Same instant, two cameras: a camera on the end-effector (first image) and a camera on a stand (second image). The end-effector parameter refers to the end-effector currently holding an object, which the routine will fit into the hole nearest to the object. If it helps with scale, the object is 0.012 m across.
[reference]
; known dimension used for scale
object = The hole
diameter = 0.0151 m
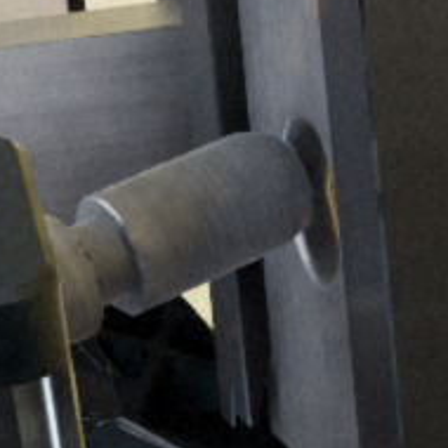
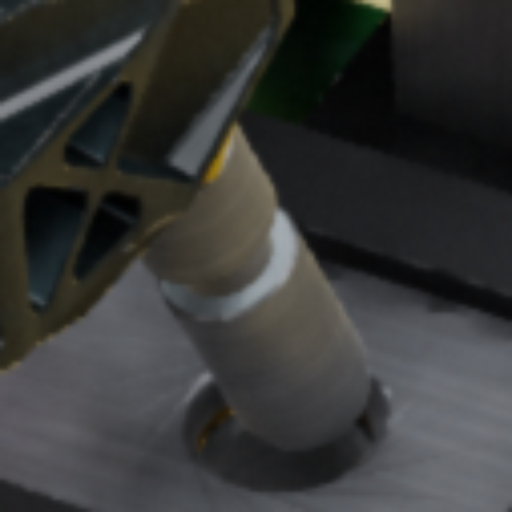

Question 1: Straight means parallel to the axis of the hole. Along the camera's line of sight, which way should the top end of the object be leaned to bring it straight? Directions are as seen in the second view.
Away from the camera

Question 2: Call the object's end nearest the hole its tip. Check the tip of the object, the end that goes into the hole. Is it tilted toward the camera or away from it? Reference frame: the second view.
Away from it

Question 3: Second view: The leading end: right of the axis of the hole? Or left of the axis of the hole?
Right

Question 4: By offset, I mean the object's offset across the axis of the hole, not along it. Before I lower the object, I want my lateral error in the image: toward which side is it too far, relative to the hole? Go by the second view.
The right.
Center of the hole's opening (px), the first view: (309, 200)
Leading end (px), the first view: (282, 179)
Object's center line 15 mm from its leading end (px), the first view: (155, 235)
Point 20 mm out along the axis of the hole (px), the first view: (110, 230)
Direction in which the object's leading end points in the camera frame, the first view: [0.86, -0.33, 0.39]
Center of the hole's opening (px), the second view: (284, 418)
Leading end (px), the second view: (311, 400)
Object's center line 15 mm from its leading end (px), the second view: (249, 295)
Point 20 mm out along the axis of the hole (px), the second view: (271, 237)
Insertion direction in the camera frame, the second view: [0.04, 0.75, 0.66]
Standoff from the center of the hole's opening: 2 mm
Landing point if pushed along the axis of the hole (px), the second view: (313, 420)
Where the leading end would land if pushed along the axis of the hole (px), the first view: (304, 176)
